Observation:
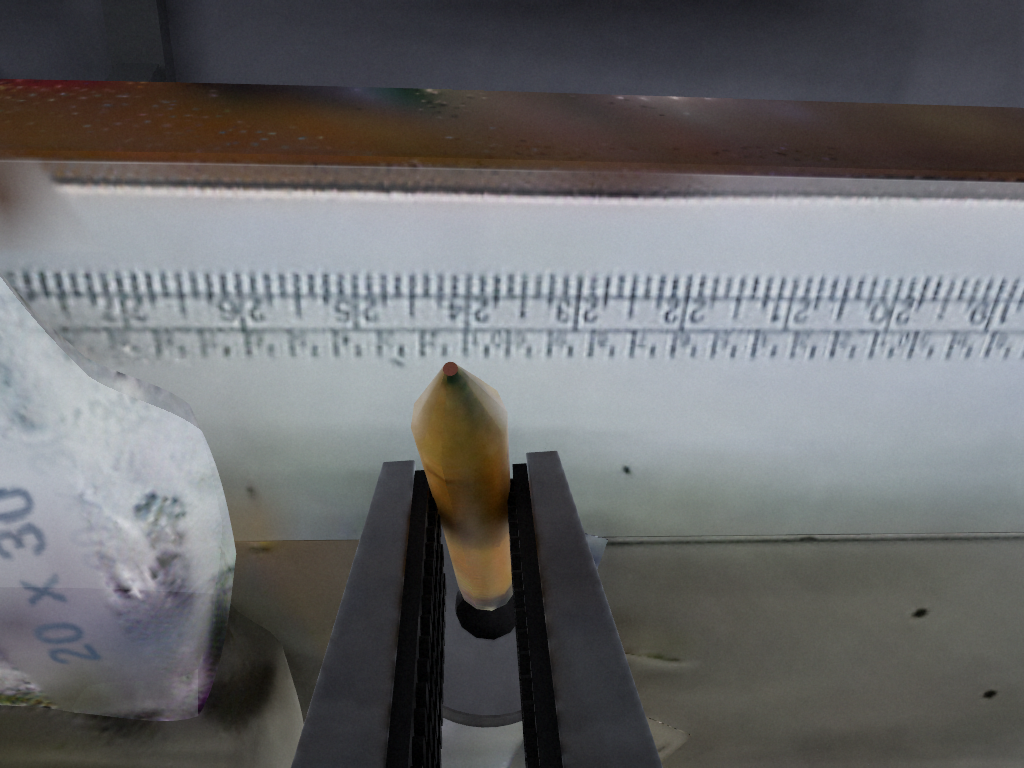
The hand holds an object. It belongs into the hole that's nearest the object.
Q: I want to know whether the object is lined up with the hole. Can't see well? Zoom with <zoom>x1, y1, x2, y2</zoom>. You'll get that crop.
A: <zoom>360, 510, 560, 710</zoom>
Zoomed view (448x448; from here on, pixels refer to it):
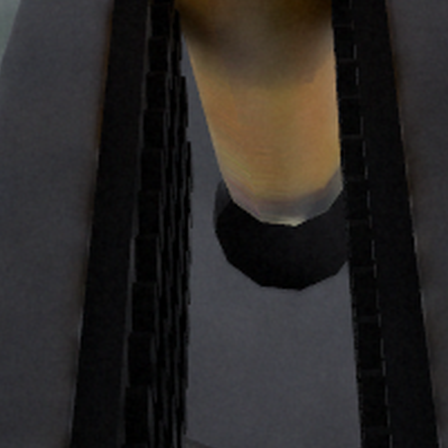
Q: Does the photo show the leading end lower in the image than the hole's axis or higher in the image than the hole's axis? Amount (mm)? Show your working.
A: Leading end at (285, 161), hole at (288, 213)
Gap along the axis ≈ 33.8 mm
Pushed straight in, it lands at (276, 239)
Its miss has a component of 26.0 px toward the bottom of the picture
Scale that way ≈ 9.76 px/mm
Offset = 26.0 / 9.76 = 2.7 mm
Answer: Lower, 2.7 mm
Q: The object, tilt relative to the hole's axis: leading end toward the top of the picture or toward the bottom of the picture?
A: Up
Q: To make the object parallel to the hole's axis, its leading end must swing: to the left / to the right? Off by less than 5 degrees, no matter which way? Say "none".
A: none
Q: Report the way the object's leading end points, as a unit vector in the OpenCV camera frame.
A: [0.01, 0.35, 0.94]
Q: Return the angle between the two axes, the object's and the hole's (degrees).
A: 5 degrees
